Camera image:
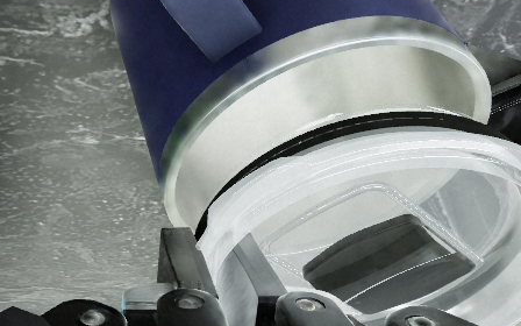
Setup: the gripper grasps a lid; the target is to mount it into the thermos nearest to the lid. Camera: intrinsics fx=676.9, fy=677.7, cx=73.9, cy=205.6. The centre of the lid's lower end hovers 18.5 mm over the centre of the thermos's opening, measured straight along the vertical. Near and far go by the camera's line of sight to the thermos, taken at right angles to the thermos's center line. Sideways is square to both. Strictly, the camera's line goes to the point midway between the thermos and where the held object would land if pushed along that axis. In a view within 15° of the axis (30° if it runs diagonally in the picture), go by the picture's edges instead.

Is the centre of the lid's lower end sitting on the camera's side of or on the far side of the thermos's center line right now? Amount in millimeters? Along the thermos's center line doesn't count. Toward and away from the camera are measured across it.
0.4 mm to the far side

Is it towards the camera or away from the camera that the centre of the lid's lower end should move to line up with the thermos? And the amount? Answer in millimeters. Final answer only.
0.4 mm towards

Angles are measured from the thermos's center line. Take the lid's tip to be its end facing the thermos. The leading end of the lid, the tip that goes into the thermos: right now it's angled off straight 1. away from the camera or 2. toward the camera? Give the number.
1

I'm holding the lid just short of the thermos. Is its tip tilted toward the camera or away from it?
Away from the camera.
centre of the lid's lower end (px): (347, 222)
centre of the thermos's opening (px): (323, 168)
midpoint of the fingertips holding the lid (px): (200, 265)
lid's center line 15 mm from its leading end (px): (365, 267)
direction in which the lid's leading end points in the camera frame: [0.00, -0.71, 0.71]
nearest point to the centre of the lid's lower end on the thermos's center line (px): (349, 221)
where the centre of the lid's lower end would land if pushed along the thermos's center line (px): (322, 170)
